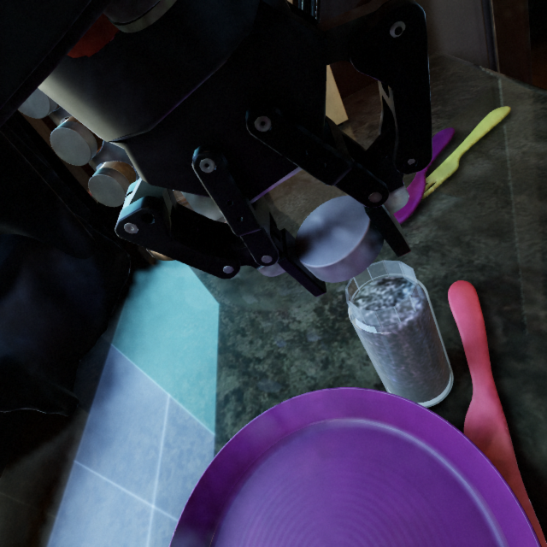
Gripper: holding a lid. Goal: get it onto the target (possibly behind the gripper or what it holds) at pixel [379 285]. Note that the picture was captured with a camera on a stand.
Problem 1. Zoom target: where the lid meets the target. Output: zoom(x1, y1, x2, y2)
zoom(300, 170, 500, 370)
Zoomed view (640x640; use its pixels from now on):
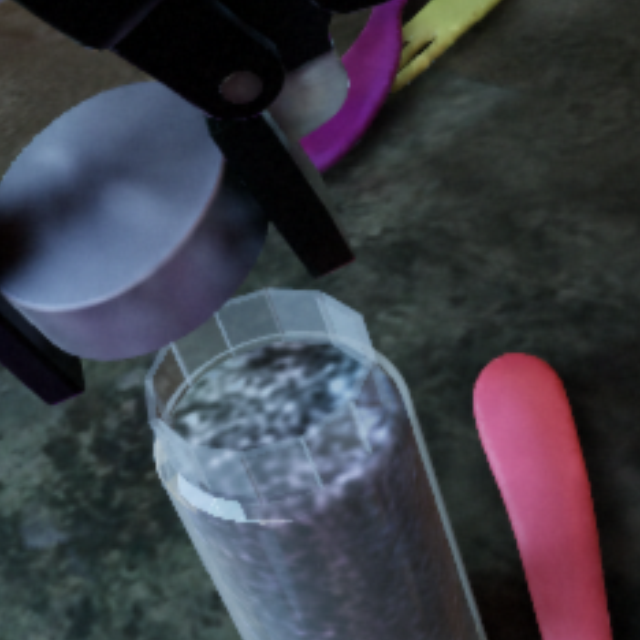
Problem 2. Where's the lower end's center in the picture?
(144, 244)
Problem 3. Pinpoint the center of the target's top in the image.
(254, 368)
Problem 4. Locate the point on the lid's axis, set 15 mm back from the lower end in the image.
(96, 190)
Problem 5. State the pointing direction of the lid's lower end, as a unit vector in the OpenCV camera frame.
[0.60, 0.51, 0.62]
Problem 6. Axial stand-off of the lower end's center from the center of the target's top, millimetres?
21.3 mm
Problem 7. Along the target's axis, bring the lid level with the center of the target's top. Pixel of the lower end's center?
(185, 336)
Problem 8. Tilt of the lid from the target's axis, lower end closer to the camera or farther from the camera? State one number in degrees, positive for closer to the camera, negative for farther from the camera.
-7.8
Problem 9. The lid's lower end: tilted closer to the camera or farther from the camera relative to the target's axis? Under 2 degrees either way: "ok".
farther
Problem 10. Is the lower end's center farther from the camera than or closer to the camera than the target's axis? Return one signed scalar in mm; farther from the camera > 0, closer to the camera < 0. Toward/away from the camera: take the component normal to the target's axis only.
13.3
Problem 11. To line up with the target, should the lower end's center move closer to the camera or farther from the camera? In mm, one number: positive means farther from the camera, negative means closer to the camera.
-13.3
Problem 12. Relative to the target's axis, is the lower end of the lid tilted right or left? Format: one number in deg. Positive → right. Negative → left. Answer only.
11.9
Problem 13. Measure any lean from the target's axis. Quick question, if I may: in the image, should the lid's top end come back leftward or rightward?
It should come back 11.9° rightward.
